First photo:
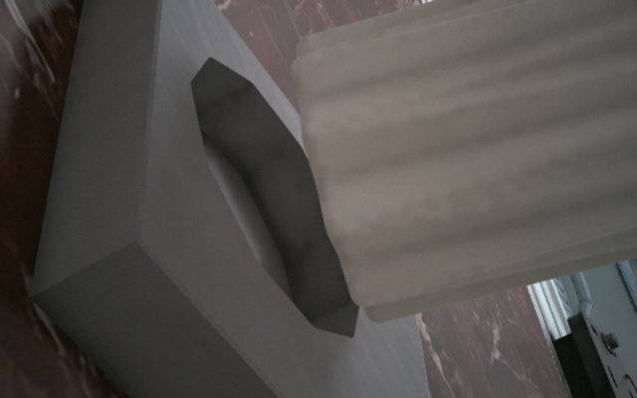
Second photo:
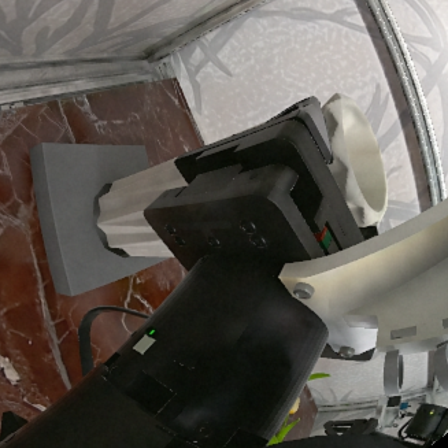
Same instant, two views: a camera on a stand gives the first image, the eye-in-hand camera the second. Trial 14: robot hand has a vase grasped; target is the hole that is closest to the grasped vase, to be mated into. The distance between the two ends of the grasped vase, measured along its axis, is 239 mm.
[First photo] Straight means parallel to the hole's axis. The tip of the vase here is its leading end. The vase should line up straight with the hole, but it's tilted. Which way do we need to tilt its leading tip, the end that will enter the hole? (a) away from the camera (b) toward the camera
a
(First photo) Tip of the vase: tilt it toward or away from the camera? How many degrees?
Away, 8°
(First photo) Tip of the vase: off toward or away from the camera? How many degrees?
Toward, 8°
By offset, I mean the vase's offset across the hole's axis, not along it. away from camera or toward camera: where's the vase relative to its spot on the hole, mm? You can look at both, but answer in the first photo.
away from camera, 2 mm
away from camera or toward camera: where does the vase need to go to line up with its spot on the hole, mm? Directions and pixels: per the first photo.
toward camera, 2 mm
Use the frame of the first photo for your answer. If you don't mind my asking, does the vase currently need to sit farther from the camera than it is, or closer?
closer
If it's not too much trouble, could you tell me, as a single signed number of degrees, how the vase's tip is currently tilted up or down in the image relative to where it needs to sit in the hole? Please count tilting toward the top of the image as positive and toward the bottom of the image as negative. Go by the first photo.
+13°
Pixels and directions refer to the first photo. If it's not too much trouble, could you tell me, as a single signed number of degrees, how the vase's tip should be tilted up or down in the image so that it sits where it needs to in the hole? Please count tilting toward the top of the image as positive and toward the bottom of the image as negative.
-13°
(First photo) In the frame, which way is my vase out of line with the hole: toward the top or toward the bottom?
bottom
